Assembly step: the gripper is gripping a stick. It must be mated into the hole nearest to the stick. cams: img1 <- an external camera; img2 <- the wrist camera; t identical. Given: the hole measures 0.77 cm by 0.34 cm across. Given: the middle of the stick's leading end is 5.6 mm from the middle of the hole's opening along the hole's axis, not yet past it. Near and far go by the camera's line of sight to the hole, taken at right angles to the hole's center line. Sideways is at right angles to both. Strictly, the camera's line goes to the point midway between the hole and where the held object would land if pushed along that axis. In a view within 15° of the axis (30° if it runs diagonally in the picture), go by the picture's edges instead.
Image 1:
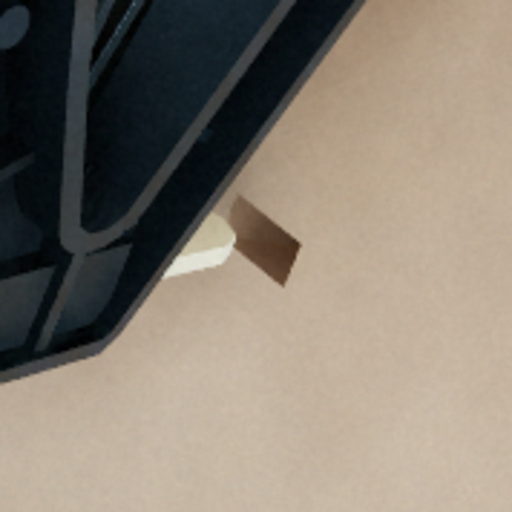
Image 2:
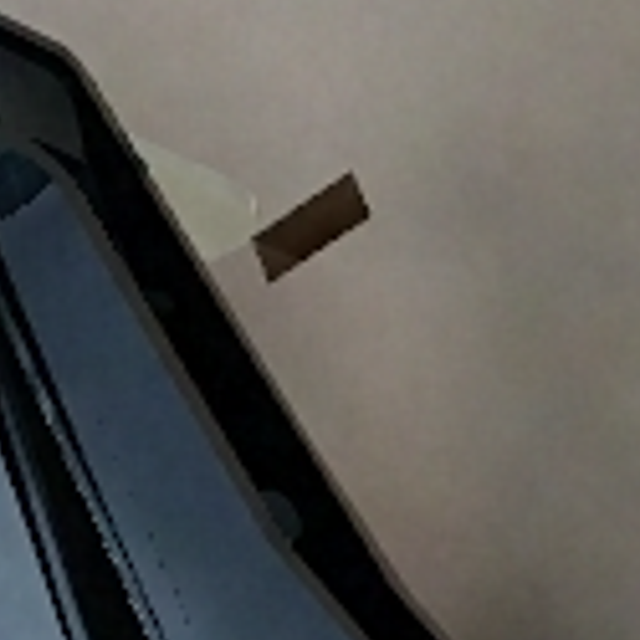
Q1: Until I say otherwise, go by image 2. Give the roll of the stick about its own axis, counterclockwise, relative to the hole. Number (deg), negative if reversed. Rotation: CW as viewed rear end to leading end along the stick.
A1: -3.7
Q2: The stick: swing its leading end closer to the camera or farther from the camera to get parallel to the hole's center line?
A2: farther
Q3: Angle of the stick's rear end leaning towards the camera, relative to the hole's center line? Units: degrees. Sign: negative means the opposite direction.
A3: -14.7
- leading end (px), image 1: (220, 227)
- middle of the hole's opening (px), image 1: (260, 240)
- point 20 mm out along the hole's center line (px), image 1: (34, 213)
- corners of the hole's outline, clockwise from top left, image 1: (237, 193), (302, 244), (283, 288), (219, 236)
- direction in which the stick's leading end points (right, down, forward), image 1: [0.67, -0.11, 0.73]
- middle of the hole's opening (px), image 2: (310, 227)
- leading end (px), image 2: (243, 234)
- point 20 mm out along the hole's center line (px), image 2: (108, 129)
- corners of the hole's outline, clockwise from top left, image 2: (250, 238), (352, 169), (372, 216), (268, 285)
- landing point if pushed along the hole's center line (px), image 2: (296, 259)
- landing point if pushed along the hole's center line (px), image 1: (280, 234)
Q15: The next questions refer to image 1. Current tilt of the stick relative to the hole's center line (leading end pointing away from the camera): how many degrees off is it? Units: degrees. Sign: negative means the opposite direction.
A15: 5.0
